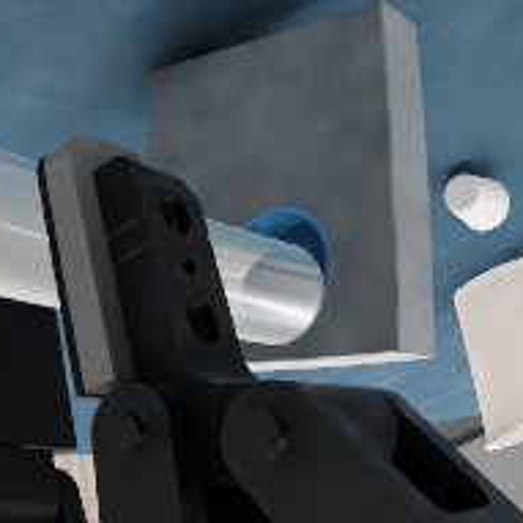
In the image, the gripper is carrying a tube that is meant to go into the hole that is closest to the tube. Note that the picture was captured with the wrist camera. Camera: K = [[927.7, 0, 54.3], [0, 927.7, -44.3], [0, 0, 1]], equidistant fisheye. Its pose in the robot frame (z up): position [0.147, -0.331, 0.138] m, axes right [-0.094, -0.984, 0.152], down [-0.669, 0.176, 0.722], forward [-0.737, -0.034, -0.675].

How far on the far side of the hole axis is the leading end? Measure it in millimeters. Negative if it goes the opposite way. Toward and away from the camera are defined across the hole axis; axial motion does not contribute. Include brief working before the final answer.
Leading end at (280, 294), hole at (277, 266)
Gap along the axis ≈ 8.8 mm
Pushed straight in, it lands at (302, 299)
Its miss has a component of 32.9 px toward the camera
Scale that way ≈ 3.85 px/mm
Offset = 32.9 / 3.85 = 8.5 mm
Answer: -8.5
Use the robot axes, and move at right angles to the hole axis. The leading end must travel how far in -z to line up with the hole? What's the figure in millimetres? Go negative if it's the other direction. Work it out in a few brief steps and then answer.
Move down in the image ≈ -5.6 mm, along [-0.39, 0.45, 0.80]
Move away from the camera ≈ 8.5 mm, along [-0.53, 0.61, -0.60]
z: -5.6 × 0.8 + 8.5 × -0.6 = -9.6 mm
Answer: +9.6
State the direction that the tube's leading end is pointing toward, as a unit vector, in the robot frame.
[-0.76, -0.65, 0.00]
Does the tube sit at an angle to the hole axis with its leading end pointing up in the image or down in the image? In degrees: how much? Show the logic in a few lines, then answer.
Leading end at (280, 294)
50 mm back along its center line: (116, 255)
If it were straight, that would be at (115, 254)
The difference has a component of 0.5 px down in the image
At about 6.0 px/mm, that's 0.5 / 6.0 = 0.1 mm
Its tail end leans asin(0.1 / 50) = 0° that way
Answer: 0°
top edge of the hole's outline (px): (291, 212)
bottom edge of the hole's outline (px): (262, 320)
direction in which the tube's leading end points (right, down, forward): [0.71, 0.39, 0.58]
